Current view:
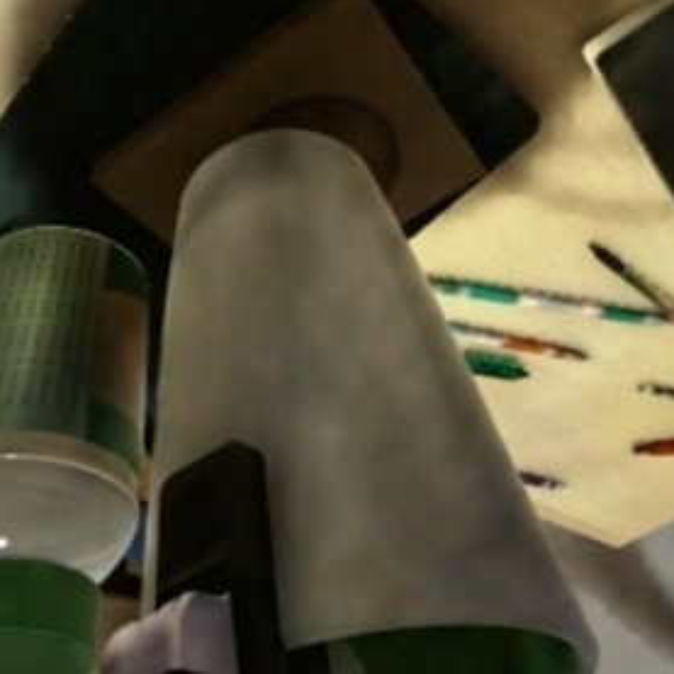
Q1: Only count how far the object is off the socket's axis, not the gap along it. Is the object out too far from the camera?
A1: No

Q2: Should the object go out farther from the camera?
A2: Yes

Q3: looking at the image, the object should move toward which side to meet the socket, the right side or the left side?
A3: the right side

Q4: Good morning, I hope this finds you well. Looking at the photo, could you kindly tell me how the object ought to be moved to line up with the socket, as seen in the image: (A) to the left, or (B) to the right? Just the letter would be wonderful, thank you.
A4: B
